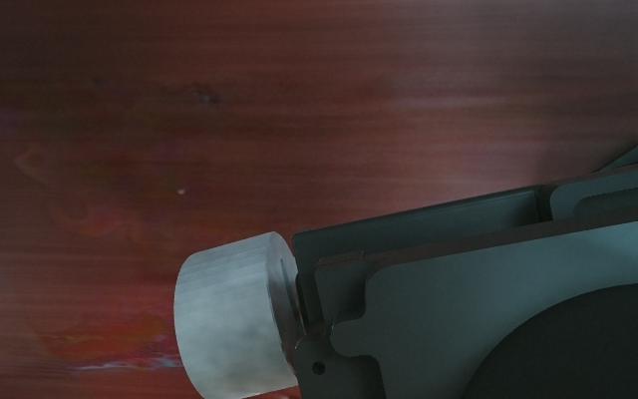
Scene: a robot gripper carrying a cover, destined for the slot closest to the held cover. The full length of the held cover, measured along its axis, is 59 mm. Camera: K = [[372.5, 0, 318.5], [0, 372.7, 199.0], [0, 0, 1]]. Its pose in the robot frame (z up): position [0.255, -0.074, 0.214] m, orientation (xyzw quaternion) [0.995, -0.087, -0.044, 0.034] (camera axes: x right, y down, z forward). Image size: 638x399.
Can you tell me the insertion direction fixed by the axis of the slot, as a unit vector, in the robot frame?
[-0.99, -0.10, 0.00]
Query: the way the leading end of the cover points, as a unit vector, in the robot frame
[-0.99, -0.04, 0.14]
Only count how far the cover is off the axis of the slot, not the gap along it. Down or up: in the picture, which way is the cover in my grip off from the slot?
down
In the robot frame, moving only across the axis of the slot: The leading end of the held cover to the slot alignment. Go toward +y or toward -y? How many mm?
5.4 mm +y
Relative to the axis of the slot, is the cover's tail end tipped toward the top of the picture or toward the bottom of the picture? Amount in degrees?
1 deg down
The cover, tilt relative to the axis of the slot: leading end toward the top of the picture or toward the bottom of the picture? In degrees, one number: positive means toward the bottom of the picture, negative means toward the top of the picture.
-1
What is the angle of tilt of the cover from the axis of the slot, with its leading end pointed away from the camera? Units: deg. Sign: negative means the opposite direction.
-9
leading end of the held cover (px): (302, 315)
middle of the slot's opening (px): (292, 302)
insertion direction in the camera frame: [-0.96, 0.27, 0.10]
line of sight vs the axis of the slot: 77 deg
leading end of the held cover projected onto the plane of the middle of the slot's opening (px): (295, 316)
